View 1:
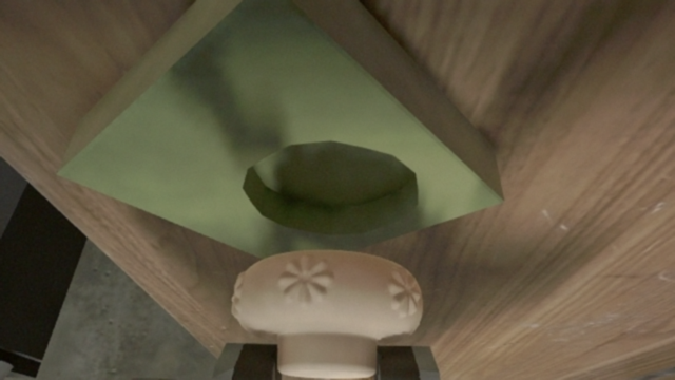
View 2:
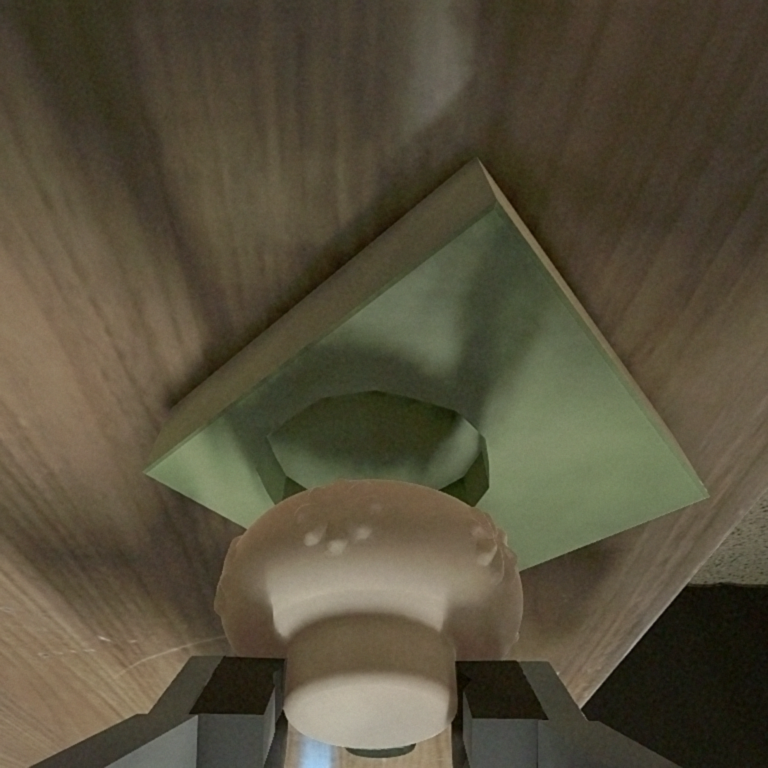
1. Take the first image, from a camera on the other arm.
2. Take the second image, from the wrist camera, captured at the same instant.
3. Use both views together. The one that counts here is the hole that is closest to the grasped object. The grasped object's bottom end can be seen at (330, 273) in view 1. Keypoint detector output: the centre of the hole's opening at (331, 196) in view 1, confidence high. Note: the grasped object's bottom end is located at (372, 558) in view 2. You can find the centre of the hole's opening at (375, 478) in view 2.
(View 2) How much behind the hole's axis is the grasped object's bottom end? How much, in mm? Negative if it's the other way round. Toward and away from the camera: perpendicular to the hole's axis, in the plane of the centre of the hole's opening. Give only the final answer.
-5

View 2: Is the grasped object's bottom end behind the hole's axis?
no

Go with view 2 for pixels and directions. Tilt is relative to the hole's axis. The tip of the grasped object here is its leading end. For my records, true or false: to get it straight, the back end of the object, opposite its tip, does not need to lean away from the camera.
False
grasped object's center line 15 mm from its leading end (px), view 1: (328, 327)
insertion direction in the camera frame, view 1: [0.03, -0.85, 0.53]
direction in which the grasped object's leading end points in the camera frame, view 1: [0.03, -0.89, 0.46]
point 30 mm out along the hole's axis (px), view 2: (374, 606)
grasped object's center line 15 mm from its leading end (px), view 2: (371, 637)
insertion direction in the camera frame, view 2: [-0.01, -0.65, 0.76]
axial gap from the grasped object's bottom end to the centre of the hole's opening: 23 mm
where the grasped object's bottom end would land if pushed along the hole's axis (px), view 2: (373, 463)
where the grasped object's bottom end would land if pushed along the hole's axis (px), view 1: (332, 204)
